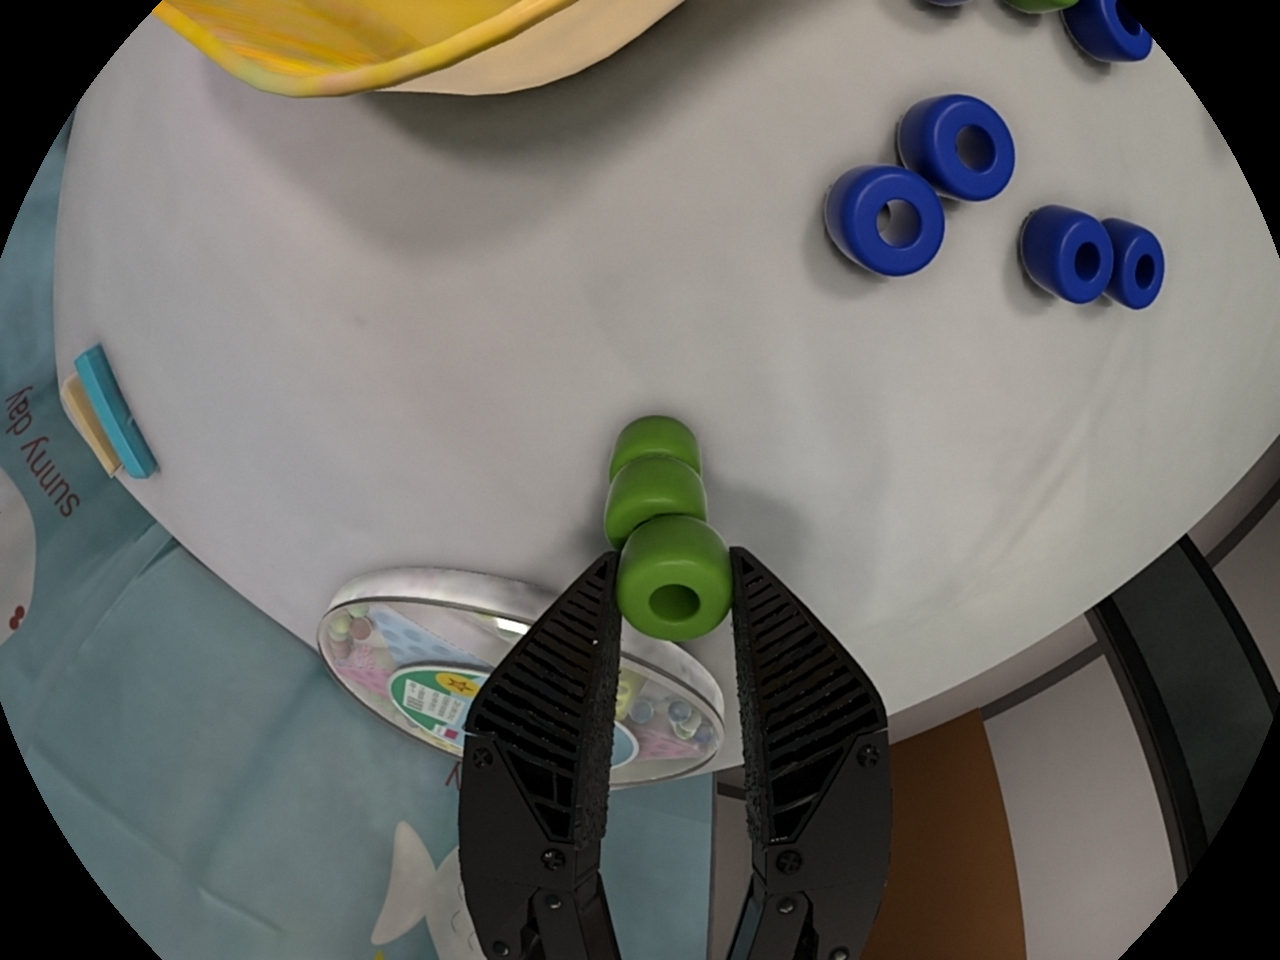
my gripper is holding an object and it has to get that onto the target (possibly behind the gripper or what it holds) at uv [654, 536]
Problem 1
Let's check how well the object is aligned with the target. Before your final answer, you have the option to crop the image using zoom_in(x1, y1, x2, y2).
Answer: zoom_in(540, 420, 780, 660)
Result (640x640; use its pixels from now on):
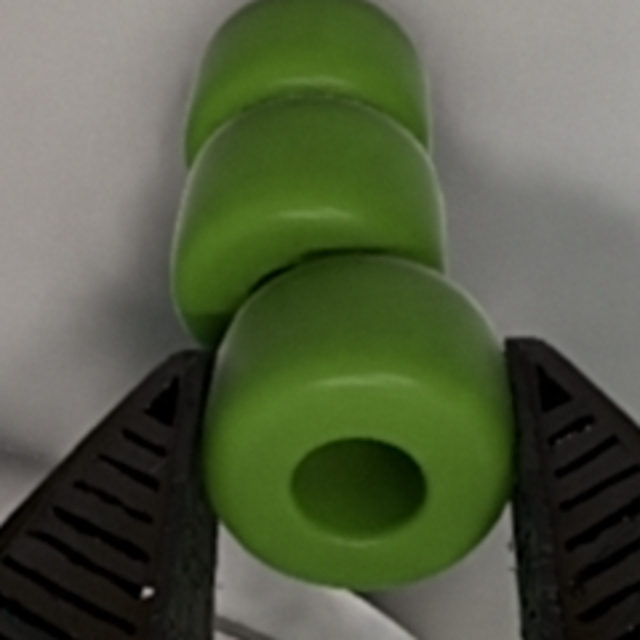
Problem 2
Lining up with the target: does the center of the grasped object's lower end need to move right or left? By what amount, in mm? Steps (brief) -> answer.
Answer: Leading end at [361, 363], target at [305, 311]
Gap along the axis ≈ 3.6 mm
Pushed straight on, it lands at [362, 336]
Its miss has a component of 57.9 px right
Scale that way ≈ 10.1 px/mm
Offset = 57.9 / 10.1 = 5.7 mm
=> Left, 5.7 mm
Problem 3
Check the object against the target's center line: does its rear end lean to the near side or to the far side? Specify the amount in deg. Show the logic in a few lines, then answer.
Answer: If it were straight, the object would be seen about 47° from end-on
It's seen about 36° from end-on
Its rear end leans 47 - 36 = 11° to the near side, so its leading end points to the far side
=> Near side, 11 degrees
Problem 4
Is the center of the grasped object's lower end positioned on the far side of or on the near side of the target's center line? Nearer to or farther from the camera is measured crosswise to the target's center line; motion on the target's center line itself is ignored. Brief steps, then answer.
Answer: Leading end at [361, 363], target at [305, 311]
Gap along the axis ≈ 3.6 mm
Pushed straight on, it lands at [362, 336]
Its miss has a component of 22.7 px to the far side
Scale that way ≈ 7.05 px/mm
Offset = 22.7 / 7.05 = 3.2 mm
=> Far side
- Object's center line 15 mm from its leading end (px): [359, 461]
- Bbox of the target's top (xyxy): [176, 211, 435, 396]
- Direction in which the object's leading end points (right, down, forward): [0.08, -0.44, 0.89]
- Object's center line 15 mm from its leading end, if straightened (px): [357, 485]
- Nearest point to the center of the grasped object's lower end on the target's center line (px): [303, 337]
